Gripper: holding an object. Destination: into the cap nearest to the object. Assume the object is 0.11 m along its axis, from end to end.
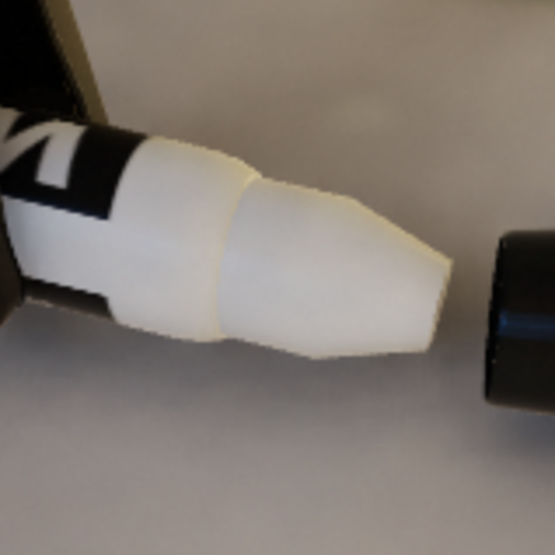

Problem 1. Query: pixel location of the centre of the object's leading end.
(439, 306)
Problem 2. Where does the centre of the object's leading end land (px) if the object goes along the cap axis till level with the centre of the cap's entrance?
(497, 309)
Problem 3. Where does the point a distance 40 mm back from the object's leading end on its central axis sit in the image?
(32, 206)
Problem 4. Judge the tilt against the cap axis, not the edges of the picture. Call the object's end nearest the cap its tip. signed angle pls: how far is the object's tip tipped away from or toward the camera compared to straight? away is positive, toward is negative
-4°
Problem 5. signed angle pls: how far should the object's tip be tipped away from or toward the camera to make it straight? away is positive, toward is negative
+4°
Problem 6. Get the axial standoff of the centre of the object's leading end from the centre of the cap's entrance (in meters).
0.0051 m
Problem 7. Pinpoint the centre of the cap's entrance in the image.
(496, 319)
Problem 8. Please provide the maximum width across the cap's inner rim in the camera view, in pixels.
169 px
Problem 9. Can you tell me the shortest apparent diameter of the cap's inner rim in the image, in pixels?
11 px
